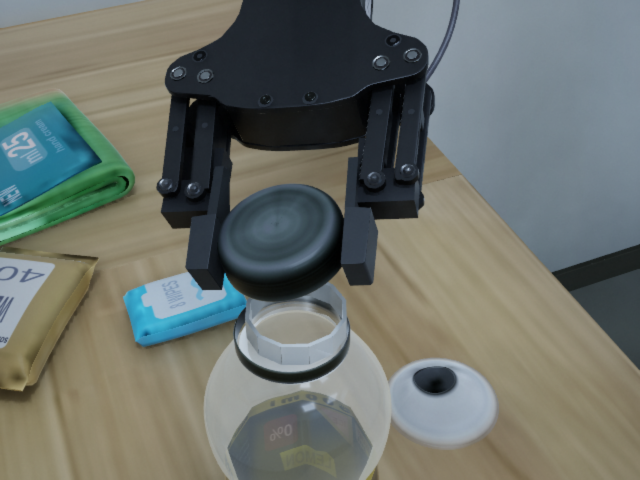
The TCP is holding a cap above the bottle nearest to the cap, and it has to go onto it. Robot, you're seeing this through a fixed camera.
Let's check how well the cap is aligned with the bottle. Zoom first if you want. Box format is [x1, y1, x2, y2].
[200, 130, 440, 370]
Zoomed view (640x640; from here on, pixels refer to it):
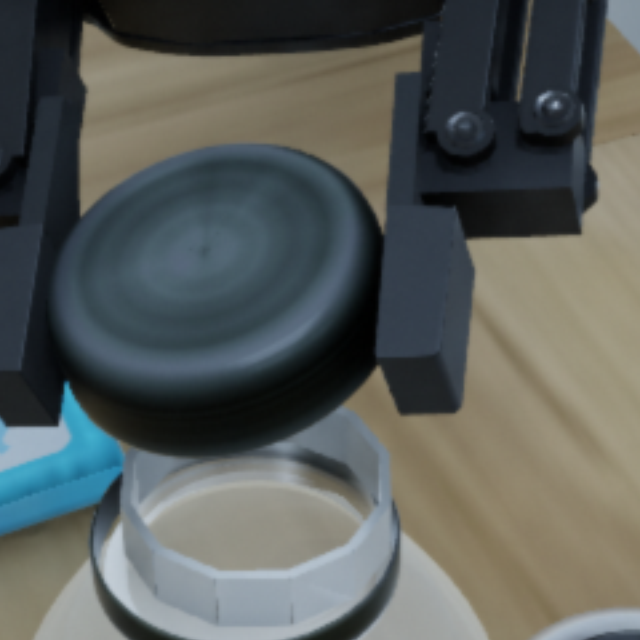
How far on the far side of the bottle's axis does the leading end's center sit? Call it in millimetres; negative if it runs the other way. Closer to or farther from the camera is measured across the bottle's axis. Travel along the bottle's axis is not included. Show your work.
Leading end at (232, 325), bottle at (255, 479)
Gap along the axis ≈ 27.8 mm
Pushed straight on, it lands at (240, 488)
Its miss has a component of 8.6 px closer to the camera
Scale that way ≈ 5.53 px/mm
Offset = 8.6 / 5.53 = 1.6 mm
=> -1.6
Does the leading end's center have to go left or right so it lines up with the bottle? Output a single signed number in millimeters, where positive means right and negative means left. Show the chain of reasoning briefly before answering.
Leading end at (232, 325), bottle at (255, 479)
Gap along the axis ≈ 27.8 mm
Pushed straight on, it lands at (240, 488)
Its miss has a component of 15.4 px left
Scale that way ≈ 7.78 px/mm
Offset = 15.4 / 7.78 = 2.0 mm
=> 2.0
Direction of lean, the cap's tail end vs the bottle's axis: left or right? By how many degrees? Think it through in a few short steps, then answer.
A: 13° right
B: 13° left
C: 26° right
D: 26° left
Leading end at (232, 325)
10 mm back along its center line: (210, 268)
If it were straight, that would be at (229, 261)
The difference has a component of 18.9 px left
At about 8.53 px/mm, that's 18.9 / 8.53 = 2.2 mm
Its tail end leans asin(2.2 / 10) = 13° that way, so its leading end points right
=> B
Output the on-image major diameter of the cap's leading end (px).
345
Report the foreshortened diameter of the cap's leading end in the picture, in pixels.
243
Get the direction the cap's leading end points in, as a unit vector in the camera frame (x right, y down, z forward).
[0.23, 0.67, 0.71]
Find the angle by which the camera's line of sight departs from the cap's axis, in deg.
45
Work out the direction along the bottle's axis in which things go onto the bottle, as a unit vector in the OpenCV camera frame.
[0.01, 0.76, 0.65]
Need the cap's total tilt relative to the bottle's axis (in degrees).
14
